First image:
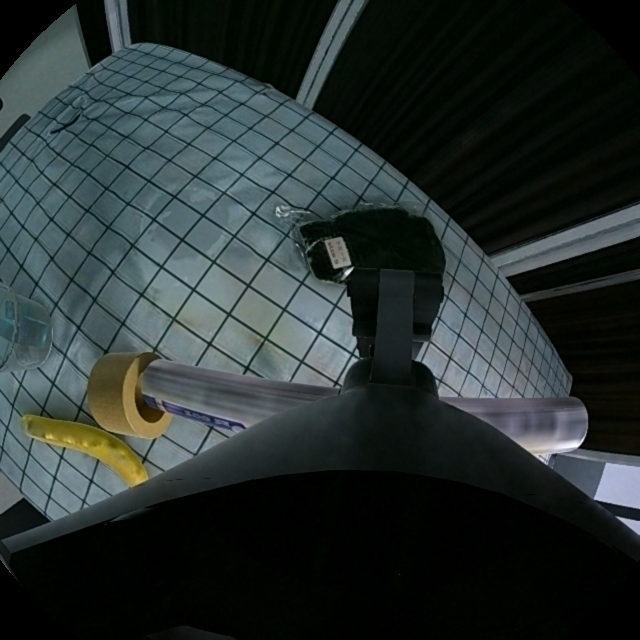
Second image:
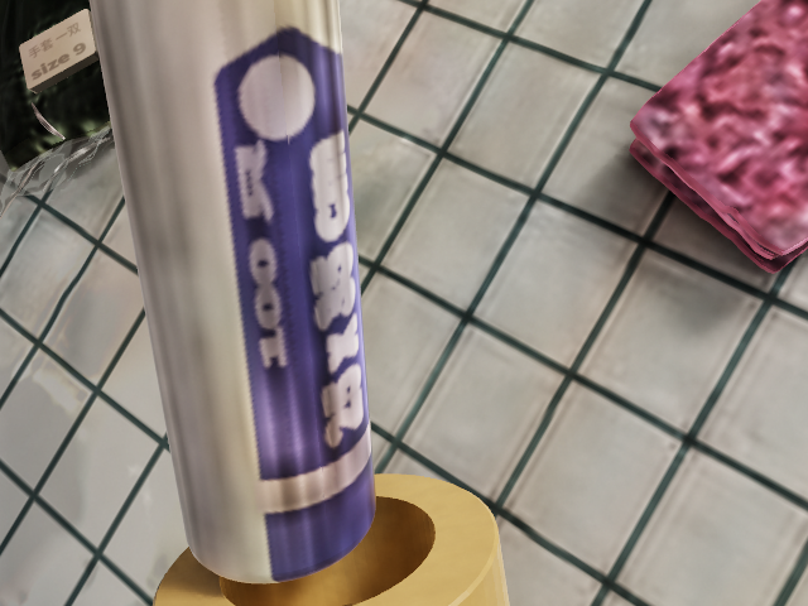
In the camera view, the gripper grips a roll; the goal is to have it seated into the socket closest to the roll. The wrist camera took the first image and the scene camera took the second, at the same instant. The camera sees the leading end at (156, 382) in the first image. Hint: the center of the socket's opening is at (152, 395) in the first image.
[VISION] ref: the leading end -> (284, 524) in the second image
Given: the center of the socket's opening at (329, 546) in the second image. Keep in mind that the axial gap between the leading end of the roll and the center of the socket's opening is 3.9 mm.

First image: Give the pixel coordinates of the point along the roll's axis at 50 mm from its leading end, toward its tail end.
(207, 396)

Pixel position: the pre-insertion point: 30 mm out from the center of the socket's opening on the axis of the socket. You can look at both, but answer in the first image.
(183, 397)

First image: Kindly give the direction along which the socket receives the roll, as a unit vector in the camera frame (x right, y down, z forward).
[-1.00, 0.07, 0.06]

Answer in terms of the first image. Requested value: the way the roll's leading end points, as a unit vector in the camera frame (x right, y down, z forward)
[-0.98, -0.07, 0.21]

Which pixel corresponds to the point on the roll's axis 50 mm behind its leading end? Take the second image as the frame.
(256, 294)

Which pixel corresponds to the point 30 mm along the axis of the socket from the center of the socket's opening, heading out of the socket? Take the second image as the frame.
(301, 404)

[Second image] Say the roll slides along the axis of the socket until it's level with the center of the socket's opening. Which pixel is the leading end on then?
(288, 542)

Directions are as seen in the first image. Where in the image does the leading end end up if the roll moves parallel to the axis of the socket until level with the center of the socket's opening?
(152, 382)

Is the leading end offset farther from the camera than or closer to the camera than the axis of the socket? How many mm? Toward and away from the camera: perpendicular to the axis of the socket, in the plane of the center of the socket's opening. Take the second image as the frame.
Farther, 6.5 mm

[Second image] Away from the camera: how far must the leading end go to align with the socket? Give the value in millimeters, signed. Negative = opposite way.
-6.5

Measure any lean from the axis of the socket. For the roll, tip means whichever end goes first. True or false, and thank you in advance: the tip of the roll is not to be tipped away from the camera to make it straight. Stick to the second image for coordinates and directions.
True

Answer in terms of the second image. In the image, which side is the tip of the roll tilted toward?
Left

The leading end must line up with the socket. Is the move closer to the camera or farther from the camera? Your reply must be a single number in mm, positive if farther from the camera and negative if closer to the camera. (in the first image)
-0.6
